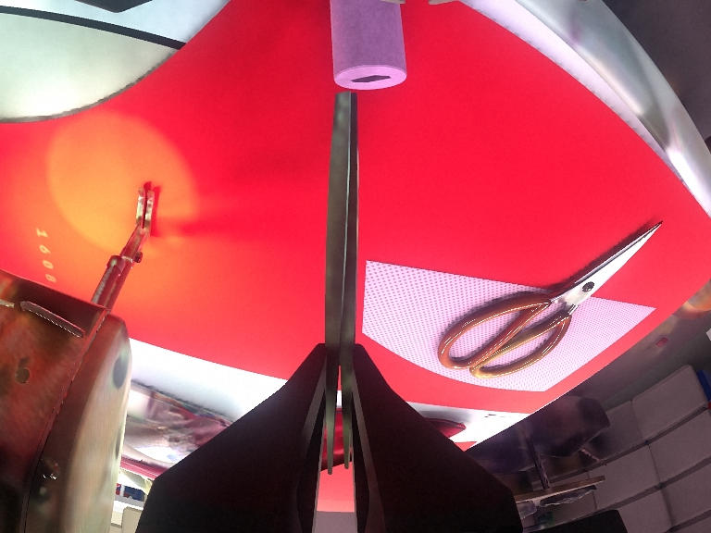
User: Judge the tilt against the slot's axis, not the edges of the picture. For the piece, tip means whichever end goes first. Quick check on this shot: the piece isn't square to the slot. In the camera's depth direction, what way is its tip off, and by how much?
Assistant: Away from the camera, 8.8°
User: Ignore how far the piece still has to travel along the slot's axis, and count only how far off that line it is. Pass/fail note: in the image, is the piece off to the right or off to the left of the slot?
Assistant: Off to the left
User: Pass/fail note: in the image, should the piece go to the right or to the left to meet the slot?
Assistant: To the right
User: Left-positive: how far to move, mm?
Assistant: -7.9 mm
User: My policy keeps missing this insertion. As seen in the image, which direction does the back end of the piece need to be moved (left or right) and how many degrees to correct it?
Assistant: Right, 4.4 degrees
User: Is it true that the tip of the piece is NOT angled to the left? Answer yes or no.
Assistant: yes
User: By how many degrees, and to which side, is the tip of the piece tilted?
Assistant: 4.4° to the right
